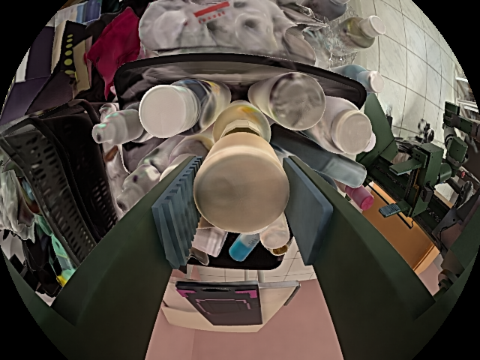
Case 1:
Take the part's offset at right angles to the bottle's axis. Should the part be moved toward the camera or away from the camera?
toward the camera
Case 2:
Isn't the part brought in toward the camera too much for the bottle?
No
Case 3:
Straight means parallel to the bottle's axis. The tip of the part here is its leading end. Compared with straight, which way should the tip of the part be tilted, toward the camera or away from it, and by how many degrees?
Toward the camera, 2°
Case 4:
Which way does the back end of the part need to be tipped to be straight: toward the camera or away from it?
The back end needs to be tipped away from the camera.
